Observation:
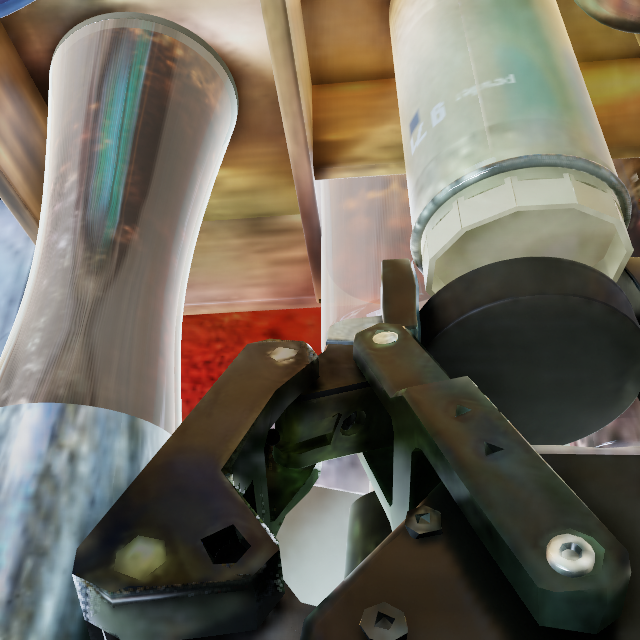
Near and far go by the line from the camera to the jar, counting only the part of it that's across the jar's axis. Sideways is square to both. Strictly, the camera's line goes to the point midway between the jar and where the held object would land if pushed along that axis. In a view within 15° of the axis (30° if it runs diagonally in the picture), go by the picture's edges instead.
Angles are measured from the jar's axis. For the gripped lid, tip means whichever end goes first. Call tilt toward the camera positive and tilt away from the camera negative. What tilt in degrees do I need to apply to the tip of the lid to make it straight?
+15°
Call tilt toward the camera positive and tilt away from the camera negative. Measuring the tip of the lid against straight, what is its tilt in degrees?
-15°
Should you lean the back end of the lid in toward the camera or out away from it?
away
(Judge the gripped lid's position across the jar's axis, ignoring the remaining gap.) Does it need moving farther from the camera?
No.
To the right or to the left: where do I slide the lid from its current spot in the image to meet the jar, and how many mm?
To the right, 5.0 mm
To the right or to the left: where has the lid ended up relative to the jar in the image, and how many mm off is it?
To the left, 5.0 mm
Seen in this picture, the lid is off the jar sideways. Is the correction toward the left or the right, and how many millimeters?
Toward the right, 5.0 mm
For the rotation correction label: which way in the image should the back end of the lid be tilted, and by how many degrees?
Left, 2°
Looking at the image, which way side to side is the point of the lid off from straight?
Left
